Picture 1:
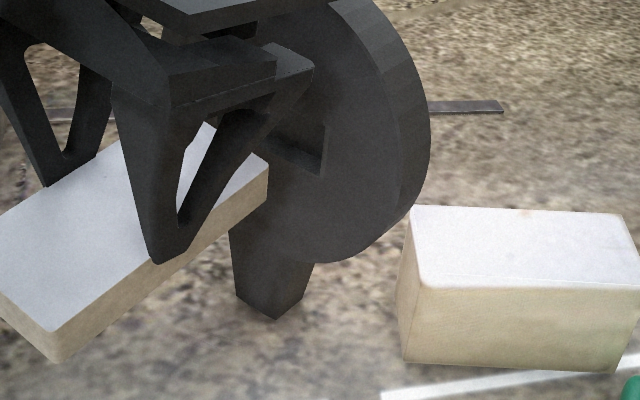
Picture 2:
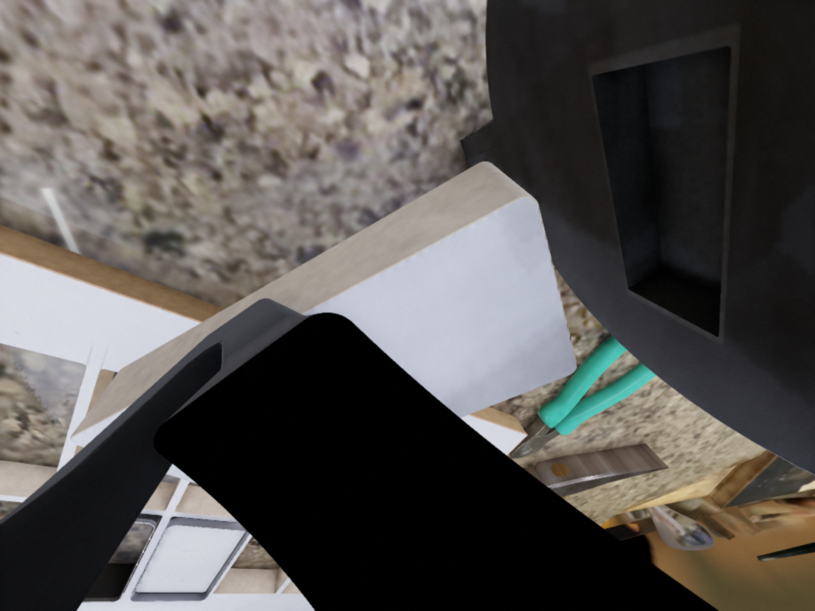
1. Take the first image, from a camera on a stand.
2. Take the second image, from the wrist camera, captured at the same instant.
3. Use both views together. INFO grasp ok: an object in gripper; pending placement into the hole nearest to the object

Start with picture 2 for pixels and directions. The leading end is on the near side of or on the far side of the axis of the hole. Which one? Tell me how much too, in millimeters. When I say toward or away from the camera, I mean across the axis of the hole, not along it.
0.4 mm to the near side
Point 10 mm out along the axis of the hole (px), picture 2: [614, 242]
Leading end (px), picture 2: [540, 277]
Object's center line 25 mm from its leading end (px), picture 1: [176, 183]
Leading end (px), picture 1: [222, 149]
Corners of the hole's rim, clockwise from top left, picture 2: [591, 75], [731, 44], [718, 337], [628, 289]

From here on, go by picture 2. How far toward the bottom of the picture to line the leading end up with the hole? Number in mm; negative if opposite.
1.6

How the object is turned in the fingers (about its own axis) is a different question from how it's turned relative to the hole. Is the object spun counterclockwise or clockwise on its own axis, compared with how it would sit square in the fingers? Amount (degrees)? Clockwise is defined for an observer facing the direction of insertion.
5° clockwise

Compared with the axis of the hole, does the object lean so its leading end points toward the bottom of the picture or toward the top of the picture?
Down

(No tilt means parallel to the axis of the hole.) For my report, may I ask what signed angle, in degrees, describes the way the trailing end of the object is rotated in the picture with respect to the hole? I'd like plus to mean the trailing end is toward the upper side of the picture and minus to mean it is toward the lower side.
+6°
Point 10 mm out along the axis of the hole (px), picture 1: [252, 134]
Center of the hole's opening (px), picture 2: [659, 215]
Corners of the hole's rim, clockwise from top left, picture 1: [218, 75], [325, 126], [319, 176], [217, 124]

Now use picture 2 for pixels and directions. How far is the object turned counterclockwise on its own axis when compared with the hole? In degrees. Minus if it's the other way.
-7
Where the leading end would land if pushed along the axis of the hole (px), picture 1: [265, 125]
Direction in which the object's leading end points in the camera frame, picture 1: [0.62, -0.53, 0.58]

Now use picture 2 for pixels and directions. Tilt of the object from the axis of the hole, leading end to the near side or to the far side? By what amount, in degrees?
6° to the near side

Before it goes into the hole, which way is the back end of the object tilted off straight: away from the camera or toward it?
The back end is tilted 6° away from the camera.
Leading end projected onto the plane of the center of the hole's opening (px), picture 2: [655, 208]
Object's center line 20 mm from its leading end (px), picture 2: [454, 318]
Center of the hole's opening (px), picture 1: [268, 125]

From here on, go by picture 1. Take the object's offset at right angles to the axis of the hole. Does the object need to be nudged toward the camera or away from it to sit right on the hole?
Toward it

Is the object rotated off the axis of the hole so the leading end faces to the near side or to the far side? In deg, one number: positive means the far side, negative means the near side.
-7

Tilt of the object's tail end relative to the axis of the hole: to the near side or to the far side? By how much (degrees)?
7° to the far side
